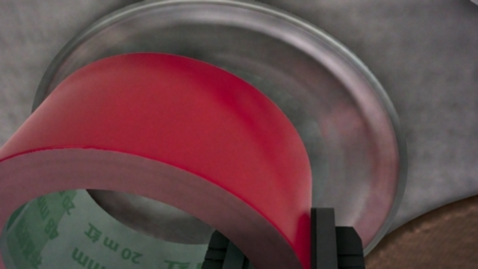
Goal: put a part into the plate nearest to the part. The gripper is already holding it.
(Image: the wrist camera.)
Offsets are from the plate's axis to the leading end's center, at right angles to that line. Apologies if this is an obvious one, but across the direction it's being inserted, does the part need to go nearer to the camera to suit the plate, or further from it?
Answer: further
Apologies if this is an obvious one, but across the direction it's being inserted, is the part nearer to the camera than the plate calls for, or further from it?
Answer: nearer
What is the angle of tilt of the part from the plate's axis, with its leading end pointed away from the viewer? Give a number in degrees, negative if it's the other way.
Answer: -4.3
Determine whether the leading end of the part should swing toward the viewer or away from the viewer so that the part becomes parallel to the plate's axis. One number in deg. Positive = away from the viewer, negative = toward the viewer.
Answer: 4.3
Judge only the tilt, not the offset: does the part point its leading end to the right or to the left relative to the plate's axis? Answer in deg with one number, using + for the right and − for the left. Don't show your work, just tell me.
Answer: 0.7
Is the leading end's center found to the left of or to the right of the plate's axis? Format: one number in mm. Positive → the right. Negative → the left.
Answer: -15.0
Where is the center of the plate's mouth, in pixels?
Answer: (213, 182)
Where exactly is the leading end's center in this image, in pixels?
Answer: (172, 177)
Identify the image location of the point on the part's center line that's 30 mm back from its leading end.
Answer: (148, 241)
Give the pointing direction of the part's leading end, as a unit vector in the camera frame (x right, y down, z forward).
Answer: [0.14, -0.60, 0.79]
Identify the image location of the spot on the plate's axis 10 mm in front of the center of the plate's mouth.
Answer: (208, 200)
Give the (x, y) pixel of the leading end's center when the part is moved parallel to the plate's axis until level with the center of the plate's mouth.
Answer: (175, 169)
